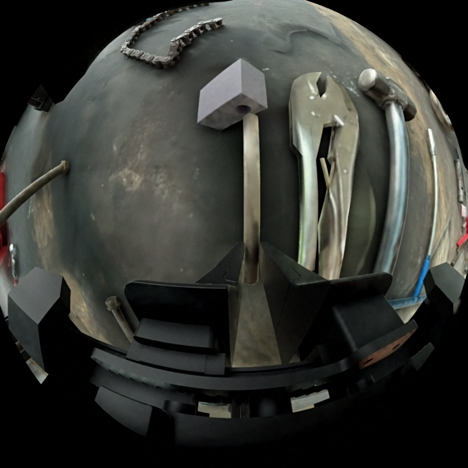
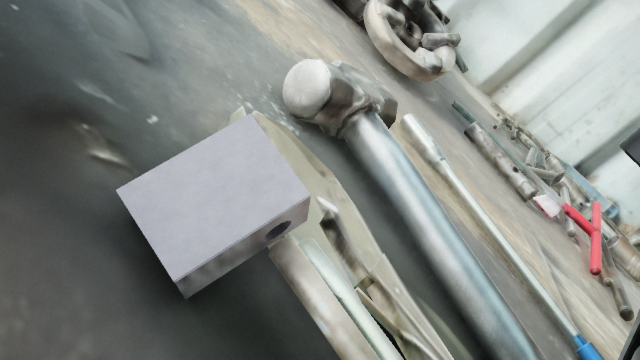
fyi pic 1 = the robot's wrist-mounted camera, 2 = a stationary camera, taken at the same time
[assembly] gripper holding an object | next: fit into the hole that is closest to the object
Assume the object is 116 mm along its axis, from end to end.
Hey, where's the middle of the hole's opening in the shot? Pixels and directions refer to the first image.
(242, 109)
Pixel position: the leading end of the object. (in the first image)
(250, 115)
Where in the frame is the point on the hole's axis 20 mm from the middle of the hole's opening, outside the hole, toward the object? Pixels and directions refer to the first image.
(243, 134)
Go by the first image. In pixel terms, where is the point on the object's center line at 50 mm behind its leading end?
(251, 184)
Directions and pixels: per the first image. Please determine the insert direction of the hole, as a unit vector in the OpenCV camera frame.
[0.00, -0.99, -0.14]
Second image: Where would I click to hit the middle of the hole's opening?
(277, 231)
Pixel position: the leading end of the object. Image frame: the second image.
(278, 243)
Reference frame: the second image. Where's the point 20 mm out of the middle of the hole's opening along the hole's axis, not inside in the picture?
(312, 280)
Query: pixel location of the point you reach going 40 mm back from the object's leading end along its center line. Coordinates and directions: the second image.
(348, 342)
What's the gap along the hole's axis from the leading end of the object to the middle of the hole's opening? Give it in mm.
2 mm
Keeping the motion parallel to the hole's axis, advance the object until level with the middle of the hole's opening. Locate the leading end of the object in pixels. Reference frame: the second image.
(275, 239)
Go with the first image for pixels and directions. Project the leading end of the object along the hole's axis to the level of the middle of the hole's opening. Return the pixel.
(250, 113)
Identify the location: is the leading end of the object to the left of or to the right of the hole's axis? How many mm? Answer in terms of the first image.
right, 5 mm
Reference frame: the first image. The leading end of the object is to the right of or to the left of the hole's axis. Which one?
right
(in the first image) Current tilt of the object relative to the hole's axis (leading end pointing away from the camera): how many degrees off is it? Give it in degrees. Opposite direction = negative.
0
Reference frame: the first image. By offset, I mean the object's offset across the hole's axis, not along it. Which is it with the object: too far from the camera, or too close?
Too far from the camera, 6 mm.
